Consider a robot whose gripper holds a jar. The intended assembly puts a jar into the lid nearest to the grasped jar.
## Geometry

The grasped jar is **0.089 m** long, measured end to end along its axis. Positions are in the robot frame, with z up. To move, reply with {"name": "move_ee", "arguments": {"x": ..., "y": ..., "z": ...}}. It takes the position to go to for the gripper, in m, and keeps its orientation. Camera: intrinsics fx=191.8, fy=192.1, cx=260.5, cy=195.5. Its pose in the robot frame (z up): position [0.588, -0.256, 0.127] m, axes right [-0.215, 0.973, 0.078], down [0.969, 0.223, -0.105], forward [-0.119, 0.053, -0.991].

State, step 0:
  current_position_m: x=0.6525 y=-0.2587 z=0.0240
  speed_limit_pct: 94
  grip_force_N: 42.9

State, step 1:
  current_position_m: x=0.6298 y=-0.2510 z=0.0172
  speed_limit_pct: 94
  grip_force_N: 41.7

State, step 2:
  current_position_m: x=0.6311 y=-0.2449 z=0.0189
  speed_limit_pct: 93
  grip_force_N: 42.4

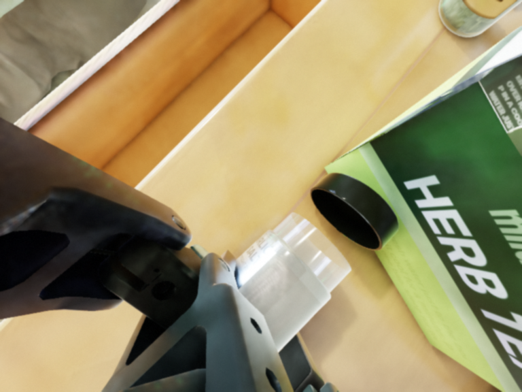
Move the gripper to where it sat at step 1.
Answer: {"name": "move_ee", "arguments": {"x": 0.6298, "y": -0.2510, "z": 0.0172}}

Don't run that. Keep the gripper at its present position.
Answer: {"name": "move_ee", "arguments": {"x": 0.6311, "y": -0.2449, "z": 0.0189}}
